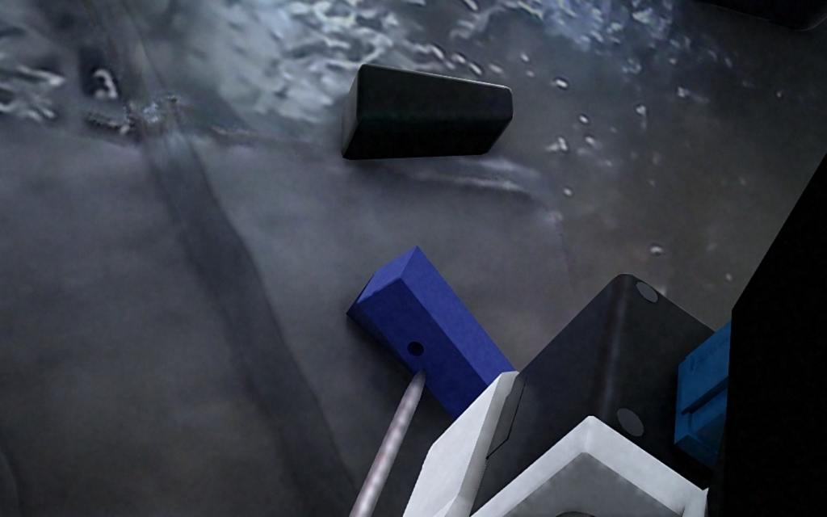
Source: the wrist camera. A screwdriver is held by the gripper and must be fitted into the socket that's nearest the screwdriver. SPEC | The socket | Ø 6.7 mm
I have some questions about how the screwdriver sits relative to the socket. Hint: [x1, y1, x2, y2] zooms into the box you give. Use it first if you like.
[380, 330, 490, 440]
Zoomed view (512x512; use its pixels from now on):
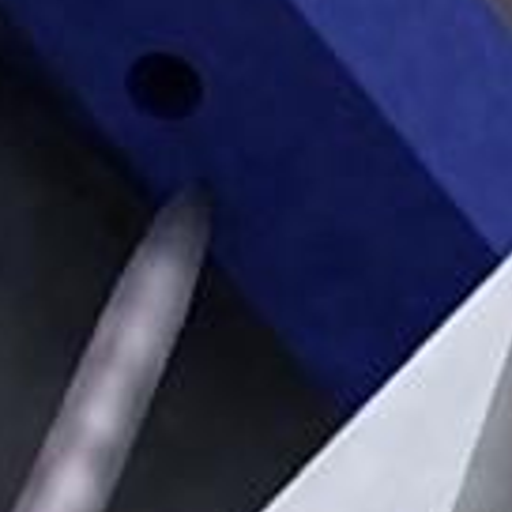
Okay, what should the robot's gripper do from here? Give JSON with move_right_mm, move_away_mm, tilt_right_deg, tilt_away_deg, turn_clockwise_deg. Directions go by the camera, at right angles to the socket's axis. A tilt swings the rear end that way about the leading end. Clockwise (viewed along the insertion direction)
{"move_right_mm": -5.8, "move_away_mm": 0.2, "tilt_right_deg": 1, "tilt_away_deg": 1, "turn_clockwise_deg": 0}
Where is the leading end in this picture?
(201, 182)
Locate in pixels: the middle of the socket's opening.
(164, 86)
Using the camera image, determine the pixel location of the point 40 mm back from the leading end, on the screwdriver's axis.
(67, 500)
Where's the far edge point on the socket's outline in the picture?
(152, 116)
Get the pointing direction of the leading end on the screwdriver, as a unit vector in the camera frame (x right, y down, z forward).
[0.25, -0.43, 0.87]
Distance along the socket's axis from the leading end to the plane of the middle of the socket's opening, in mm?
10.1 mm
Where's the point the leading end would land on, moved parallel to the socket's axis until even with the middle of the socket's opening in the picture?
(229, 112)
